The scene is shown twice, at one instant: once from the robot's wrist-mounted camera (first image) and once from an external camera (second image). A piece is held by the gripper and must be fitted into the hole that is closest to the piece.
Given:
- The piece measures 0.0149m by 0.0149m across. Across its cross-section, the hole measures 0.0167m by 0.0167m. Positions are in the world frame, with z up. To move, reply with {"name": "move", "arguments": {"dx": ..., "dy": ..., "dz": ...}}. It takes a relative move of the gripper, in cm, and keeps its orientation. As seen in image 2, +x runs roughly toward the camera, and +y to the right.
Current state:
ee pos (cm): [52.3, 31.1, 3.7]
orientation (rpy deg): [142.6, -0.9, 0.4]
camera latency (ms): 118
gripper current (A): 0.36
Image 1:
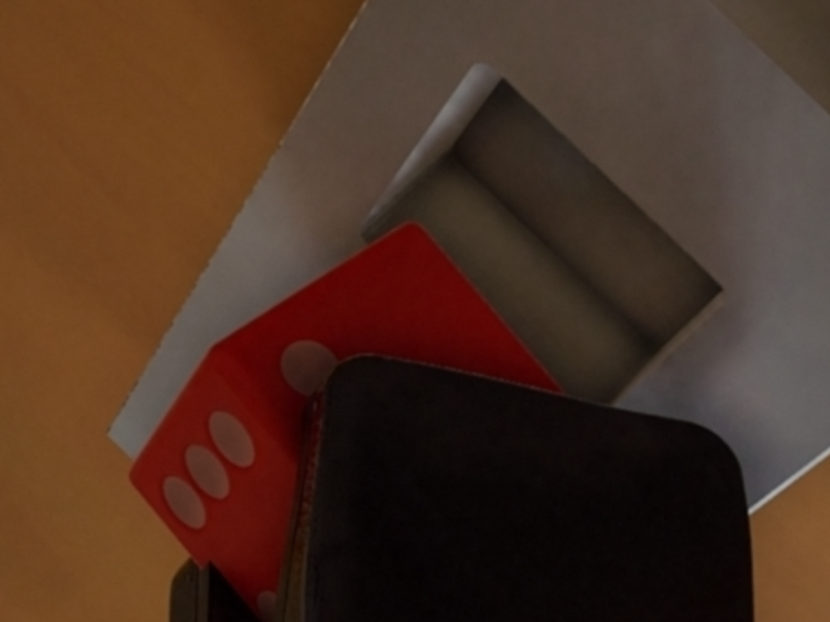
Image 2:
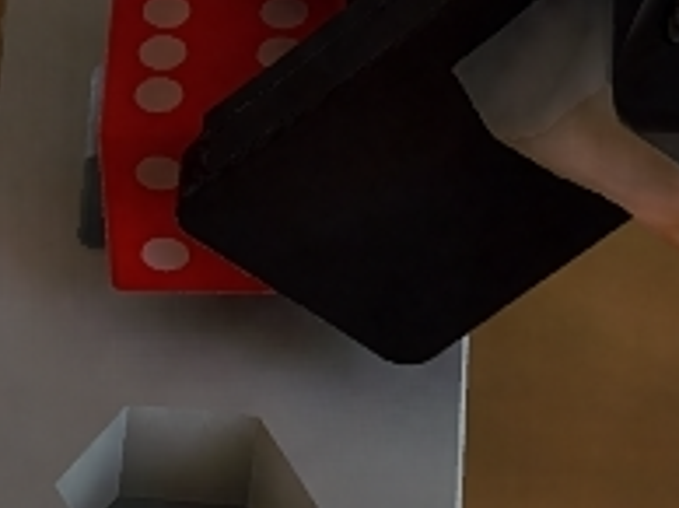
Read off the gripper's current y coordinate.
31.1 cm

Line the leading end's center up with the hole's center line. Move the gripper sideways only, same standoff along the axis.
{"name": "move", "arguments": {"dx": -0.8, "dy": -0.1, "dz": 0.0}}

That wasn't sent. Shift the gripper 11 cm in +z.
{"name": "move", "arguments": {"dx": 0.0, "dy": 0.0, "dz": 11.0}}
